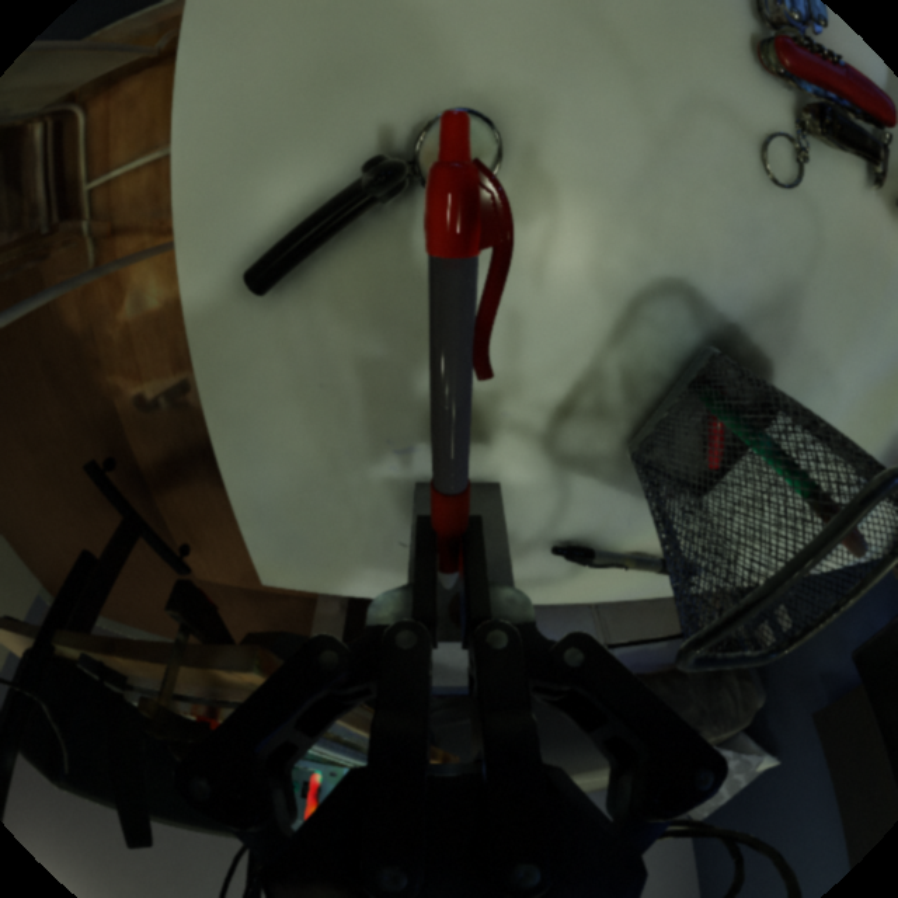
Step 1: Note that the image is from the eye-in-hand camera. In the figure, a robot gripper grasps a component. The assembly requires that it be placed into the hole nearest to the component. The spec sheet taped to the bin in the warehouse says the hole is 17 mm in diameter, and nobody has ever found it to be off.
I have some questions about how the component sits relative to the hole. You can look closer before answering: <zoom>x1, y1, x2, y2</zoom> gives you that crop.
<zoom>340, 490, 520, 670</zoom>
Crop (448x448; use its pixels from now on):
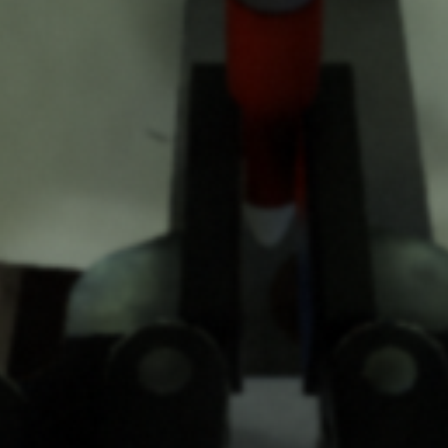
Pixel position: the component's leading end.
(268, 234)
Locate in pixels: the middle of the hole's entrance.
(337, 297)
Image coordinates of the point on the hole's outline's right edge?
(394, 300)
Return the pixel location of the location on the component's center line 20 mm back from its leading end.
(270, 160)
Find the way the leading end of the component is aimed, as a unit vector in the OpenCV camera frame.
[-0.01, 0.76, 0.64]
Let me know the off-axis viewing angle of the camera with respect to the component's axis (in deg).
31
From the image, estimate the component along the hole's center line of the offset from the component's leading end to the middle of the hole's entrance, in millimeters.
5.0
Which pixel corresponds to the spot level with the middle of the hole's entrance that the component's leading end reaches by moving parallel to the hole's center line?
(268, 251)
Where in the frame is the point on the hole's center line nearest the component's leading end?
(340, 280)
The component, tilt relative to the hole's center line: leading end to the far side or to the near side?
far side
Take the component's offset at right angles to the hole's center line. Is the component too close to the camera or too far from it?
Too far
